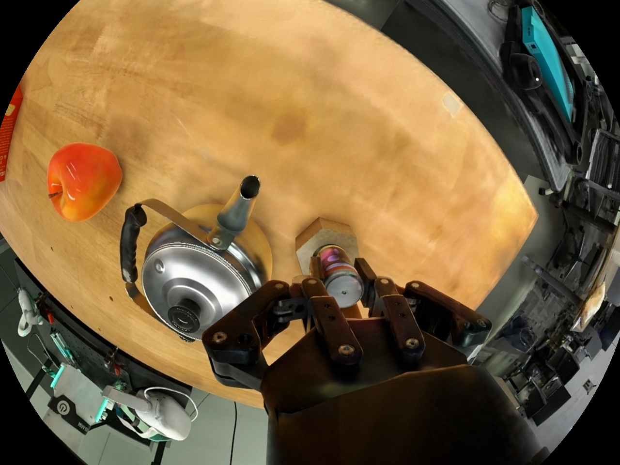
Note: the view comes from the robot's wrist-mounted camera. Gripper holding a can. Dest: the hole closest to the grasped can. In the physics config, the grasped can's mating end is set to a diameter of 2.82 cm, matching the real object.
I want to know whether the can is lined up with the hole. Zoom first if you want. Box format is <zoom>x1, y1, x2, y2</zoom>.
<zoom>290, 200, 400, 310</zoom>
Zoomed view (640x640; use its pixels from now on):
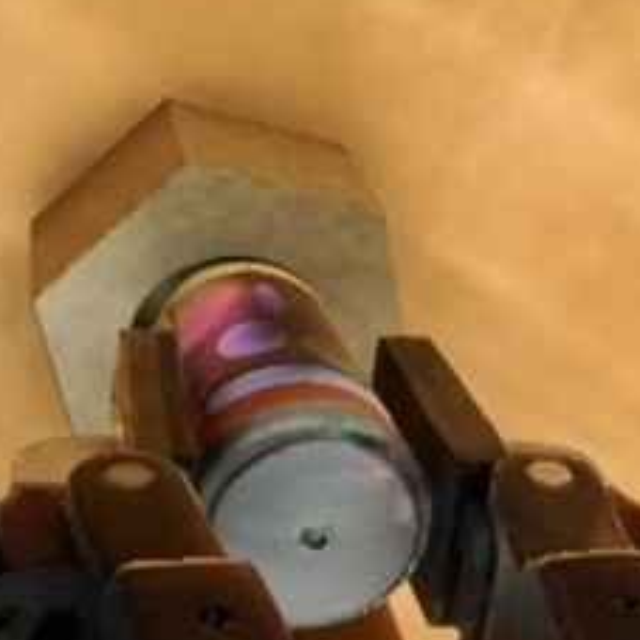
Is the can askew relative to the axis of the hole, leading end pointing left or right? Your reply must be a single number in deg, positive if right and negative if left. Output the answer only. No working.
0
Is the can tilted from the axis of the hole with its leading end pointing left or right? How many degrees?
0 degrees
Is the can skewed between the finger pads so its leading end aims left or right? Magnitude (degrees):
Right, 1 degree
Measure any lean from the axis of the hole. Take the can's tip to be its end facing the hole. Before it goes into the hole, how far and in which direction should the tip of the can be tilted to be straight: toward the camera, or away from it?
7° toward the camera
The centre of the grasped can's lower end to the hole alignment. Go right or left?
Left
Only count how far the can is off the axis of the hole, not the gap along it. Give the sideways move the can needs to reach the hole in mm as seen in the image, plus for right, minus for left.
-2 mm
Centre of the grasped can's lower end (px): (240, 344)
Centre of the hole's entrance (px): (229, 346)
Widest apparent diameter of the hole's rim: 204 px
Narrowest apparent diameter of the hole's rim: 171 px
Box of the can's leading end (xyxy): [148, 259, 330, 426]
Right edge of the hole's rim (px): (327, 317)
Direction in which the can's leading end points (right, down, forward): [-0.03, -0.28, 0.96]
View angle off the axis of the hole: 31 degrees
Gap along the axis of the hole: 1 mm
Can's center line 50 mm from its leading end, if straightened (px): (301, 553)
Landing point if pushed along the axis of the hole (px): (239, 340)
